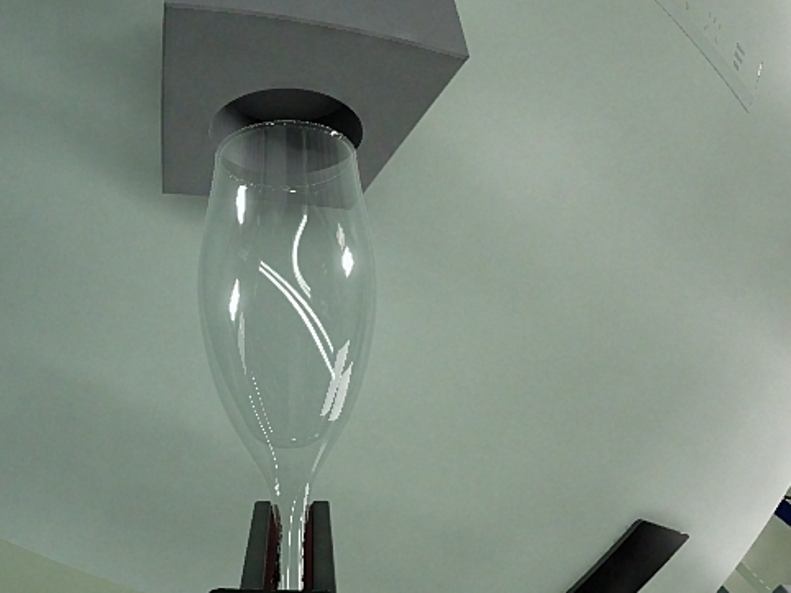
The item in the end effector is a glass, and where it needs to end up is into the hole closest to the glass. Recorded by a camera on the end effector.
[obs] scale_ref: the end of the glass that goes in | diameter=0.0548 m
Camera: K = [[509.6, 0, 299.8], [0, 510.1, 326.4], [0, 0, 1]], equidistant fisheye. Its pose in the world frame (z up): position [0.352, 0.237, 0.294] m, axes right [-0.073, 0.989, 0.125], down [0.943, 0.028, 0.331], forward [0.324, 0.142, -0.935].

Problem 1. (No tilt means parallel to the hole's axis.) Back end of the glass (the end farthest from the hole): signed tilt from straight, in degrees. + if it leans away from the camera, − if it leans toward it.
3°
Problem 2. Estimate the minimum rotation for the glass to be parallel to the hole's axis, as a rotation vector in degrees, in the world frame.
[0, -3, -1]
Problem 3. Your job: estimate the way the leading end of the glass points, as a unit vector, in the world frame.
[-0.87, -0.01, -0.50]
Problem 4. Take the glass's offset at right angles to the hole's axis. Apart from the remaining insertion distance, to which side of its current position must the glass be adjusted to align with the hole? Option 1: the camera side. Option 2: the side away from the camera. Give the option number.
2
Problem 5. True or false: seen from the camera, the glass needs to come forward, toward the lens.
False
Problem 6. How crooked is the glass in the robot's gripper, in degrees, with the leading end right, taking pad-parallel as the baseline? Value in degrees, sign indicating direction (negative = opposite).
0
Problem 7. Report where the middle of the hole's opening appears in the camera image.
[285, 136]
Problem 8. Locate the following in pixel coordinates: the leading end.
[285, 157]
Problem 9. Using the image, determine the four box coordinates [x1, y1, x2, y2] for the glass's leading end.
[215, 119, 356, 187]
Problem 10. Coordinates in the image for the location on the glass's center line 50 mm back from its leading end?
[286, 295]
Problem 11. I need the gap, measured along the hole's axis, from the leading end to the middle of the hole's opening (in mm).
17.8 mm
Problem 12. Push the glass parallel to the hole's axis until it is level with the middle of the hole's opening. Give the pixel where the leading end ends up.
[286, 117]
